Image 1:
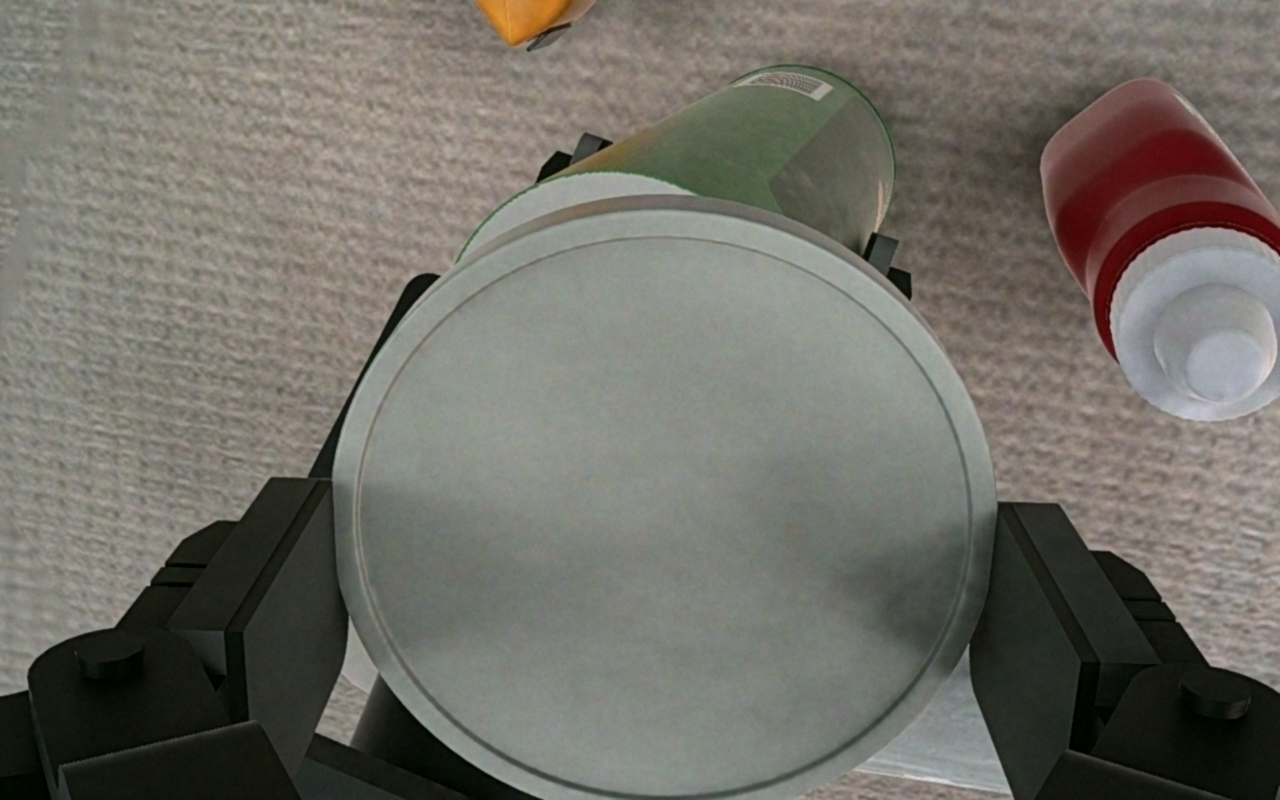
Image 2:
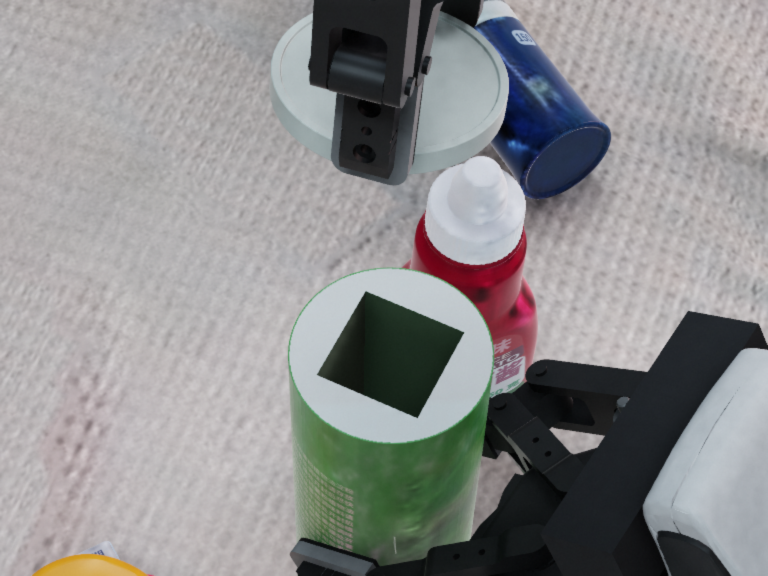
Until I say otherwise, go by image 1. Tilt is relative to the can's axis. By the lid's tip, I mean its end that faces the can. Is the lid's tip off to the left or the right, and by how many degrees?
The left, 12°

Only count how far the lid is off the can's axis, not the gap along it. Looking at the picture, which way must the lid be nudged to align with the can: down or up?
Down

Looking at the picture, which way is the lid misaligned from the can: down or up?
Up

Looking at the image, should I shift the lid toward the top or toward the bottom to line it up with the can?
Shift it toward the bottom of the image.

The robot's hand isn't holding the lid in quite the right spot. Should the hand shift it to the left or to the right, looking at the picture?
It should shift it to the left.
